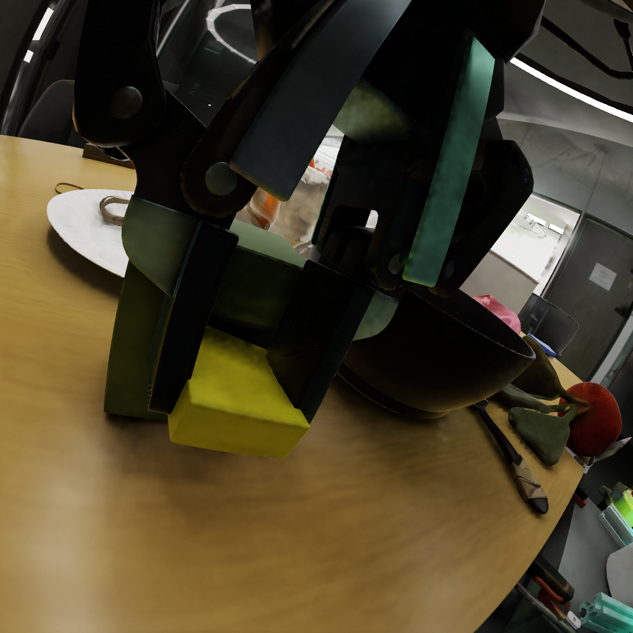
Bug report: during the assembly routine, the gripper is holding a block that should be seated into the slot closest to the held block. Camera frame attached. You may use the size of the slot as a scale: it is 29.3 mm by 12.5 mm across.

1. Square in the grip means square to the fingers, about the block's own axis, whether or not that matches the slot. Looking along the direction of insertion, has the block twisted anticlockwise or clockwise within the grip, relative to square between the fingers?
clockwise
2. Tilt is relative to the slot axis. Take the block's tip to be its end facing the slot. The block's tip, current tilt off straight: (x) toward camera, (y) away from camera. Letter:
y
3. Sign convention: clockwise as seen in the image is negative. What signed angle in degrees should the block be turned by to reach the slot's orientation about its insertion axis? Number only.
10
